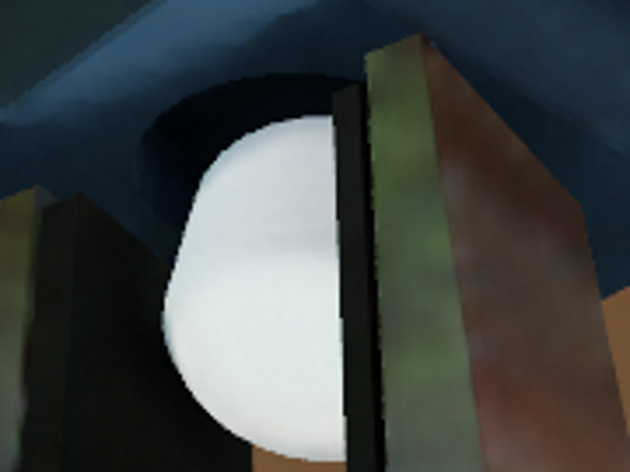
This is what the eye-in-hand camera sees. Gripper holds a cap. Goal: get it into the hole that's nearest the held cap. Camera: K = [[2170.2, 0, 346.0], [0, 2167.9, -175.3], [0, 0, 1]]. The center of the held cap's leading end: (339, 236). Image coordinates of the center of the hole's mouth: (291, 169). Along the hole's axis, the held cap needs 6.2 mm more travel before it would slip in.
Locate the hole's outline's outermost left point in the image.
(133, 173)
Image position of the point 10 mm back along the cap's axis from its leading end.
(320, 330)
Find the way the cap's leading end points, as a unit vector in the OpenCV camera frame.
[0.13, -0.50, 0.86]
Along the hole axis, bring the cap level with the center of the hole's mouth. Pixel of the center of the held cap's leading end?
(337, 166)
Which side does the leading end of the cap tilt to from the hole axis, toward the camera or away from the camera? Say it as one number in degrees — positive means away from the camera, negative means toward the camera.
16
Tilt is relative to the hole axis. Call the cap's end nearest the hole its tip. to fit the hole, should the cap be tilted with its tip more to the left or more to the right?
left
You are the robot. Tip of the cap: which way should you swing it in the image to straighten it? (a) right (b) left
b
